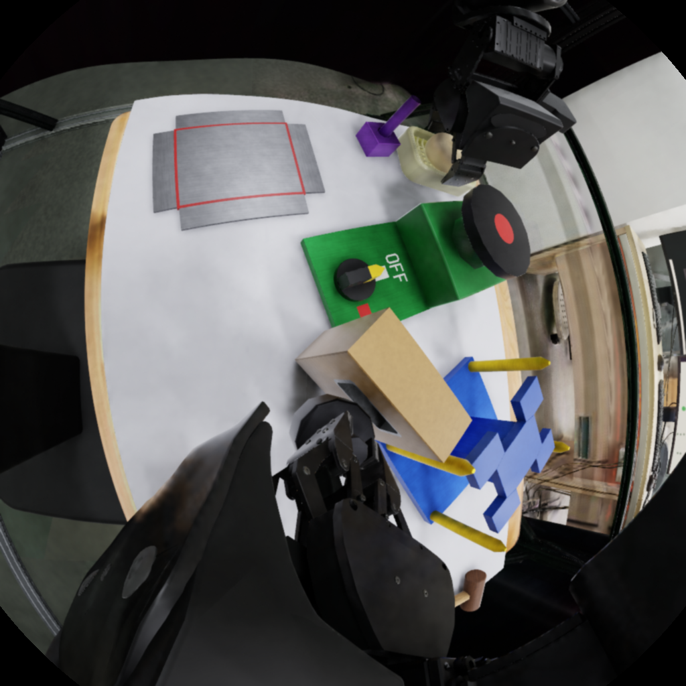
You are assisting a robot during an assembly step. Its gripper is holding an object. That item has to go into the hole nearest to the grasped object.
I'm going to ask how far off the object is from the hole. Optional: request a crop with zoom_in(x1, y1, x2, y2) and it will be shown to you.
zoom_in(290, 330, 410, 450)
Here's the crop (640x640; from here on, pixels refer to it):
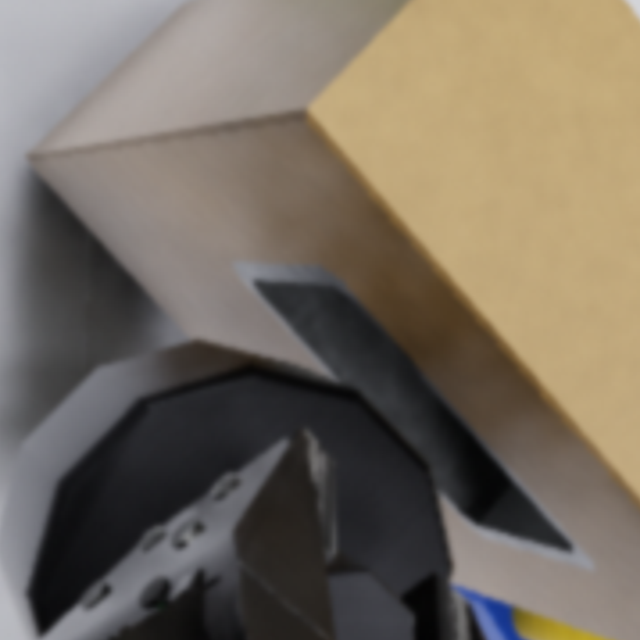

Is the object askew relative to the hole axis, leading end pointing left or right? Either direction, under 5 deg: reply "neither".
neither

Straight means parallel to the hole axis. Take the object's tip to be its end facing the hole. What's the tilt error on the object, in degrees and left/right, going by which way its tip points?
2° right
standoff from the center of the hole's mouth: 4.5 mm
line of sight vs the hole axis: 75 deg
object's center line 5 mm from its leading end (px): [336, 438]
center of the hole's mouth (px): [412, 417]
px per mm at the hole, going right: 6.9
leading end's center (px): [360, 412]

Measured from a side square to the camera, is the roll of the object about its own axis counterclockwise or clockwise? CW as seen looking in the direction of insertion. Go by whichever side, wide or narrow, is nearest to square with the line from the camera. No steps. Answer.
clockwise

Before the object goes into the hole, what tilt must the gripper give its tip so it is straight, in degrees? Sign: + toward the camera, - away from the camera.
-6°

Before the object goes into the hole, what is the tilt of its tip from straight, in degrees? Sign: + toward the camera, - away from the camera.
+6°
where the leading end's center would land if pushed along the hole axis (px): [380, 389]
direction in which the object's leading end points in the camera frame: [0.68, -0.68, 0.27]
